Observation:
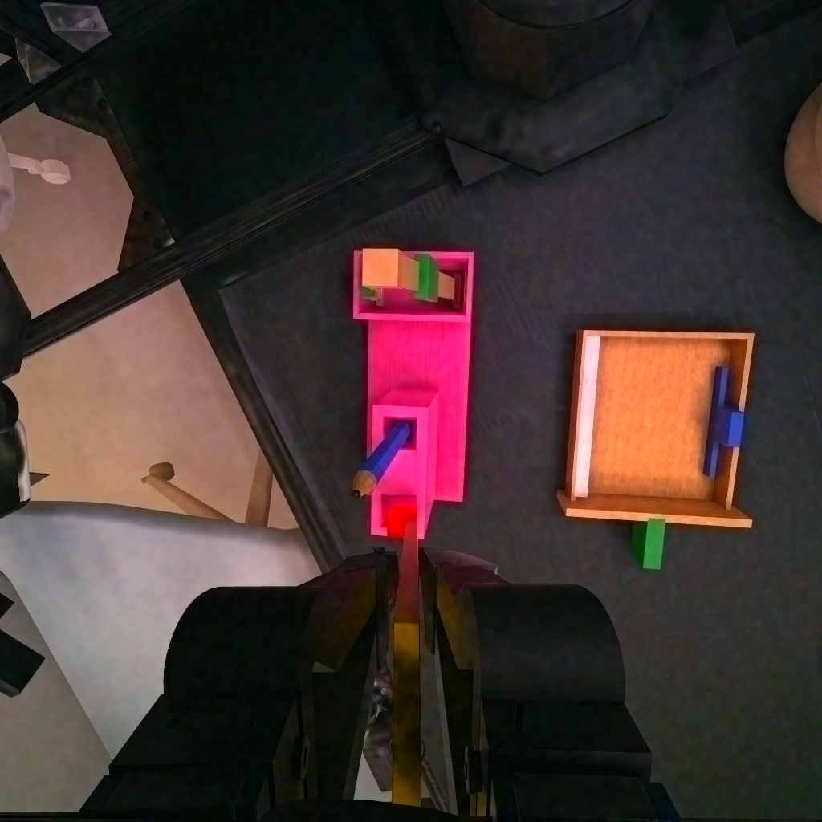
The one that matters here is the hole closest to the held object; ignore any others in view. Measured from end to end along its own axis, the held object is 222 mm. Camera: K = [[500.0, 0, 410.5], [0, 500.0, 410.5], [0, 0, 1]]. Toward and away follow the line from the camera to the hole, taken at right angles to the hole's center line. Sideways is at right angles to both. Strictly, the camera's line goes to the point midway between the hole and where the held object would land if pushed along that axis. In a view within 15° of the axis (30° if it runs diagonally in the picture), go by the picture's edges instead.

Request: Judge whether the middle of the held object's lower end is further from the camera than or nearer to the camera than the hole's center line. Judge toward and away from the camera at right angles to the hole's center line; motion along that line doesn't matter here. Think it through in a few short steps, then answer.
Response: Leading end at (404, 507), hole at (397, 511)
Gap along the axis ≈ 5.6 mm
Pushed straight in, it lands at (406, 504)
Its miss has a component of 9.7 px nearer to the camera
Scale that way ≈ 1.51 px/mm
Offset = 9.7 / 1.51 = 6.4 mm
Final answer: nearer
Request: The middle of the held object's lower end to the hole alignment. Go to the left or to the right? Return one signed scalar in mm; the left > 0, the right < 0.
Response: 3.2
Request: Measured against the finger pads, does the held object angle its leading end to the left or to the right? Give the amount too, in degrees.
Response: 0°
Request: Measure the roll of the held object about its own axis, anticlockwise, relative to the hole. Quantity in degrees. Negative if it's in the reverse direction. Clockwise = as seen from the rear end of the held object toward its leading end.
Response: 3
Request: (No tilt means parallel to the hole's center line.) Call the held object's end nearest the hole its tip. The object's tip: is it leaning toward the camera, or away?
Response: away
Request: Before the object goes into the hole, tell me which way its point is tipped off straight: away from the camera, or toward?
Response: Away
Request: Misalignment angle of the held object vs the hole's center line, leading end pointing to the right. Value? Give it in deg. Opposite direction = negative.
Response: -1
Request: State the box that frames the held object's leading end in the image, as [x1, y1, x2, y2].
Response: [392, 495, 417, 520]
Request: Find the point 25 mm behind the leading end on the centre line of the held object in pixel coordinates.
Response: (403, 512)
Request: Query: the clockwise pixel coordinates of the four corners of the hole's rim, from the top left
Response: (380, 493), (415, 496), (414, 529), (380, 526)
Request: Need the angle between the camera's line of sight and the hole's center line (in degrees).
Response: 23
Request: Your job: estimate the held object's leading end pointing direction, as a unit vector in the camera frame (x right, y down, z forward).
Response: [0.01, 0.08, 1.00]
